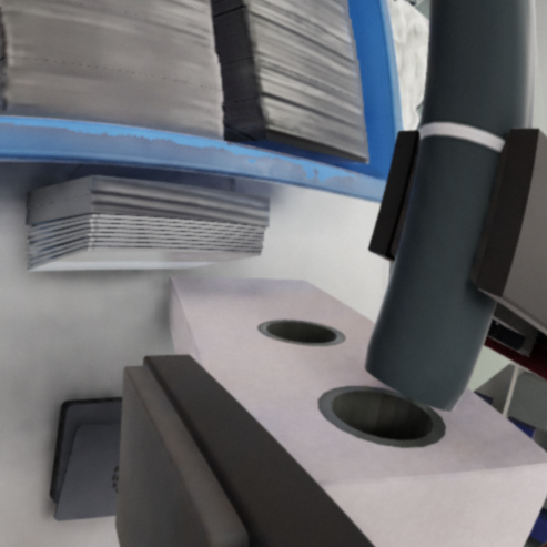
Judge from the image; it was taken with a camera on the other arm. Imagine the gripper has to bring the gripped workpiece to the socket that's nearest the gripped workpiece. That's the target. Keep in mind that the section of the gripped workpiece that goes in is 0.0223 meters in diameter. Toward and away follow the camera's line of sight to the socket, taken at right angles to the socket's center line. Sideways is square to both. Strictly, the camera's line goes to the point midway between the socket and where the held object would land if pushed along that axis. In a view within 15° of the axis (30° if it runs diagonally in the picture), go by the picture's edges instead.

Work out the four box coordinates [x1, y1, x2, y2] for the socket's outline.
[330, 390, 432, 440]
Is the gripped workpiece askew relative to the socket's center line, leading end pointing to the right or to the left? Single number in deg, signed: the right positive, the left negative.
-11
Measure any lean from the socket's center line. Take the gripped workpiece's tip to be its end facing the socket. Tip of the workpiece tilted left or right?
Left
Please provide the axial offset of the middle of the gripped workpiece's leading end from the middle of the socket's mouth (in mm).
8
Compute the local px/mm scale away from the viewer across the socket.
1.9
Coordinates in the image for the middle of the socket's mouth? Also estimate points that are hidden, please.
[382, 413]
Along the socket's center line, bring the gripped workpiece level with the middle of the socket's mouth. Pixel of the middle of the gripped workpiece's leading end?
[401, 422]
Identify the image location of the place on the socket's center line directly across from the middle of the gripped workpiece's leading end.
[389, 378]
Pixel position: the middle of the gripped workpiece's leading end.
[409, 387]
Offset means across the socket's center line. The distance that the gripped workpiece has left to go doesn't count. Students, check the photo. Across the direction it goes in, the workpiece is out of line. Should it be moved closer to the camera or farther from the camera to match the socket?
Farther
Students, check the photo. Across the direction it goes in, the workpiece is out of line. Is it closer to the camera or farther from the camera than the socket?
Closer
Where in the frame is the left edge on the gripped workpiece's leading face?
[363, 365]
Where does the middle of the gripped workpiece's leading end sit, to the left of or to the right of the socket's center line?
right
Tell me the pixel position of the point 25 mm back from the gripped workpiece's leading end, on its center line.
[450, 263]
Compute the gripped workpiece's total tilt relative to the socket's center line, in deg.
15
